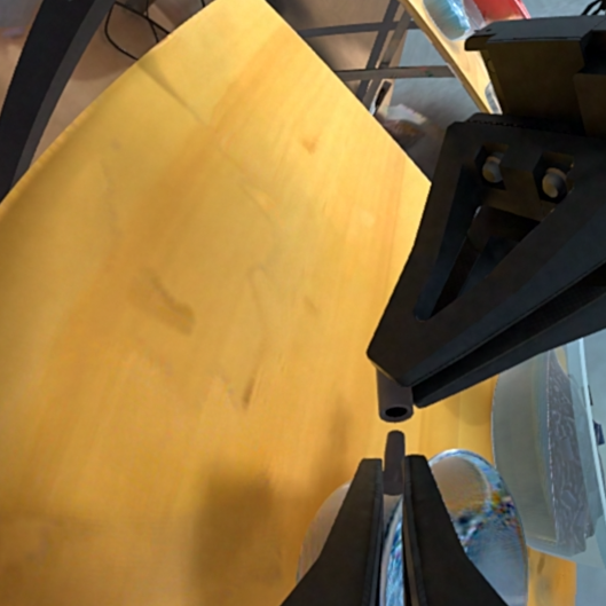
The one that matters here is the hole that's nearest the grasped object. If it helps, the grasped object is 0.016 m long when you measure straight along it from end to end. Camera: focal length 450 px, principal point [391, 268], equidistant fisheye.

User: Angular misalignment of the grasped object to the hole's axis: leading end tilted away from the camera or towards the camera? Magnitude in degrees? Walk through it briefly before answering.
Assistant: If it were straight, the grasped object would be seen about 60° from end-on
It's seen about 51° from end-on
Its rear end leans 60 - 51 = 9° towards the camera, so its leading end points away from the camera
Final answer: Away, 9°
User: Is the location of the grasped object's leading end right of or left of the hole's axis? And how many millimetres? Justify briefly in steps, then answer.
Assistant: Leading end at [396, 435], hole at [396, 413]
Gap along the axis ≈ 1.8 mm
Pushed straight in, it lands at [395, 429]
Its miss has a component of 2.1 px left
Scale that way ≈ 4.1 px/mm
Offset = 2.1 / 4.1 = 0.5 mm
Final answer: Left, 0.5 mm
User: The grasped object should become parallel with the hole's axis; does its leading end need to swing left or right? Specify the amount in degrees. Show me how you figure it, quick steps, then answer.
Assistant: Leading end at [396, 435]
10 mm back along its center line: [393, 467]
If it were straight, that would be at [398, 471]
The difference has a component of 4.4 px left
At about 4.28 px/mm, that's 4.4 / 4.28 = 1.0 mm
Its rear end leans asin(1.0 / 10) = 6° that way, so its leading end points right
Final answer: Left, 6°
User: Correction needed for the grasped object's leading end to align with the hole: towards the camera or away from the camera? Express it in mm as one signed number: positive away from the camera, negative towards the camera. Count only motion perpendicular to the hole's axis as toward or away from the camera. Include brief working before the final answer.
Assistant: Leading end at [396, 435], hole at [396, 413]
Gap along the axis ≈ 1.8 mm
Pushed straight in, it lands at [395, 429]
Its miss has a component of 15.5 px away from the camera
Scale that way ≈ 2.13 px/mm
Offset = 15.5 / 2.13 = 7.3 mm
Final answer: -7.3
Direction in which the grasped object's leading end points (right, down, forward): [0.06, -0.49, 0.87]
